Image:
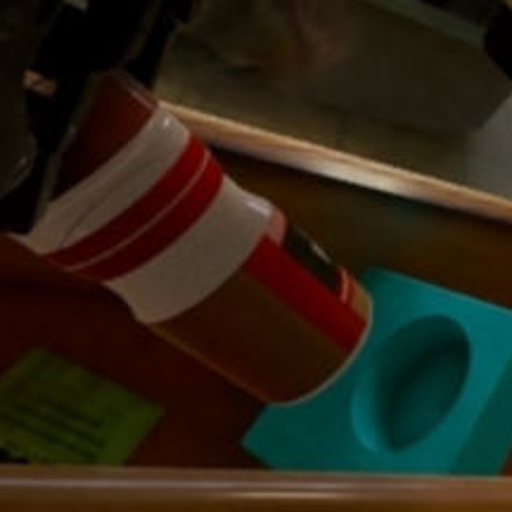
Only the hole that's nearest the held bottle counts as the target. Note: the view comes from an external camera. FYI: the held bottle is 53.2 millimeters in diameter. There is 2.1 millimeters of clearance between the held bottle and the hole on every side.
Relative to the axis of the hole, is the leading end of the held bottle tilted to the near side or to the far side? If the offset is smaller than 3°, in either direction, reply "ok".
ok

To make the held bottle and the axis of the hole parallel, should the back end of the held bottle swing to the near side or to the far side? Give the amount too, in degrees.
1° to the near side

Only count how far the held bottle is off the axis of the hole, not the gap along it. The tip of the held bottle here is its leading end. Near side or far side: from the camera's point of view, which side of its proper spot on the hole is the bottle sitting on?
Far side

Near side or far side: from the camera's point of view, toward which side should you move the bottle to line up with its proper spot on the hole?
Near side

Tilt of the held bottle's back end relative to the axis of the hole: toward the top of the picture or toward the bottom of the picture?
Up

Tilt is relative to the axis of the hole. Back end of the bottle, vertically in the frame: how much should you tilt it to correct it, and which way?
3°, down
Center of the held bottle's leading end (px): [320, 344]
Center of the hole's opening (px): [410, 378]
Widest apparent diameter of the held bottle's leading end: 141 px
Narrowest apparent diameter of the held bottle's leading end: 72 px
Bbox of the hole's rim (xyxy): [351, 314, 470, 451]
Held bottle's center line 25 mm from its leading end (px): [277, 311]
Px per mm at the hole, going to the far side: 1.7
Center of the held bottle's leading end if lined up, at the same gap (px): [369, 348]
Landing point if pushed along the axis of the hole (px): [362, 372]
